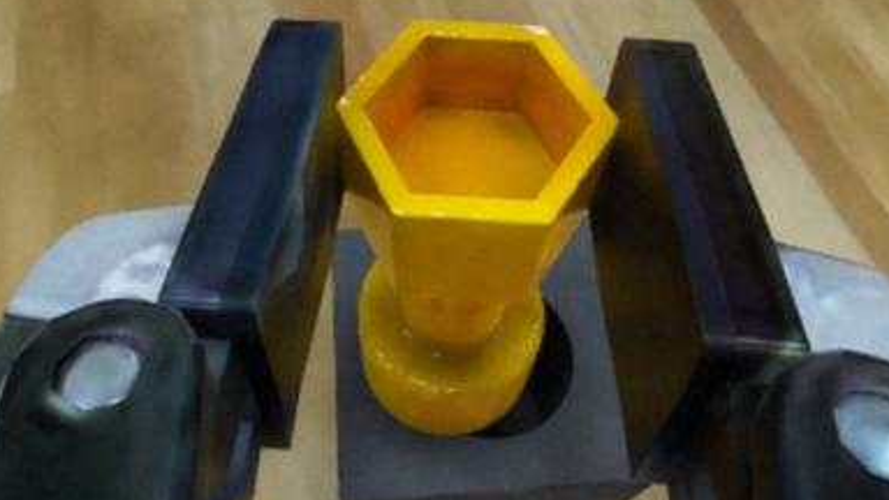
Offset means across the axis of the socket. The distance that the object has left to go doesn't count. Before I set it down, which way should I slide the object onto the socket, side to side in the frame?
Right
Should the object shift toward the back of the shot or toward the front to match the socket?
Toward the back
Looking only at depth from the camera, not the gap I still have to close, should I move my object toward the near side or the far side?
Toward the far side.
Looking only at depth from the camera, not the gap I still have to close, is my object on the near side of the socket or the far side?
It's on the near side.
